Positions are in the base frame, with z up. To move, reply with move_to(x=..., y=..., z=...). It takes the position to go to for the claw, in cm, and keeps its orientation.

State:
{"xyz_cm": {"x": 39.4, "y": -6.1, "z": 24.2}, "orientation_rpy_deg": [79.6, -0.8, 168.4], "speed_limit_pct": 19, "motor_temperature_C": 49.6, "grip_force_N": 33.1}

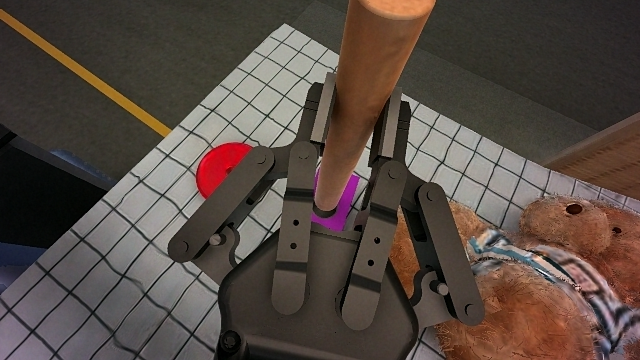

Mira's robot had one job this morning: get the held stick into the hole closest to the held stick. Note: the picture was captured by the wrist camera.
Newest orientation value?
[79.6, -0.8, 168.4]
